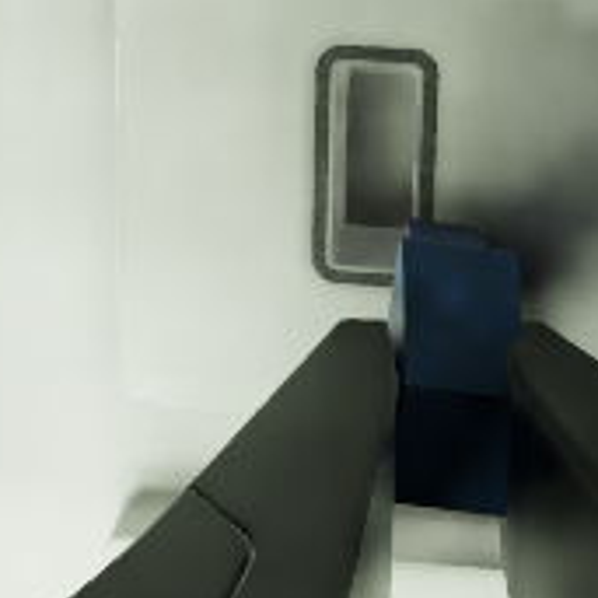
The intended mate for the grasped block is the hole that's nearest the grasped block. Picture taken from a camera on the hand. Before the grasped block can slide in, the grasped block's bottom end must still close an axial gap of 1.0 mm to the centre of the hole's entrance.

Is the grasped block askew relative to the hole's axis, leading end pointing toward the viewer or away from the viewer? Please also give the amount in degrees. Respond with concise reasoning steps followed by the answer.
Leading end at (428, 314)
20 mm back along its center line: (449, 416)
If it were straight, that would be at (418, 419)
The difference has a component of 8.2 px toward the viewer
At about 11.54 px/mm, that's 8.2 / 11.54 = 0.7 mm
Its back end leans asin(0.7 / 20) = 2° that way, so its leading end points away from the viewer
So: Away, 2°
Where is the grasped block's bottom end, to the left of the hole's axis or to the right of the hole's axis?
Right
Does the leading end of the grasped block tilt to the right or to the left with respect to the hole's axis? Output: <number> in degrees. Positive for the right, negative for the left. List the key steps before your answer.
Leading end at (428, 314)
20 mm back along its center line: (449, 416)
If it were straight, that would be at (418, 419)
The difference has a component of 29.7 px to the right
At about 12.75 px/mm, that's 29.7 / 12.75 = 2.3 mm
Its back end leans asin(2.3 / 20) = 7° that way, so its leading end points to the left
So: -7
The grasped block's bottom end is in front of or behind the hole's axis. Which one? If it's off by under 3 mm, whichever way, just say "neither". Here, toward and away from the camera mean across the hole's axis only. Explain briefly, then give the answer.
Leading end at (428, 314), hole at (374, 169)
Gap along the axis ≈ 1.0 mm
Pushed straight in, it lands at (429, 310)
Its miss has a component of 129.0 px away from the viewer
Scale that way ≈ 10.04 px/mm
Offset = 129.0 / 10.04 = 12.8 mm
So: Behind
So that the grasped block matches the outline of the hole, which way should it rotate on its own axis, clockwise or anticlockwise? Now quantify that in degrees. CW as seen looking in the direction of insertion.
Anticlockwise, 7°
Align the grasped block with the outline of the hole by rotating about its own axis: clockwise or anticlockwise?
Anticlockwise
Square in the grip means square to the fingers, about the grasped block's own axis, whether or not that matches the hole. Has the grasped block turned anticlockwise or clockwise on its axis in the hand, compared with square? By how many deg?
Clockwise, 7°
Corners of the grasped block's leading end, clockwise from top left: (407, 217), (480, 226), (449, 408), (378, 400)
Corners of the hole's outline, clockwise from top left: (336, 64), (418, 68), (411, 270), (331, 265)
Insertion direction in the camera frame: [0.11, -0.22, 0.97]
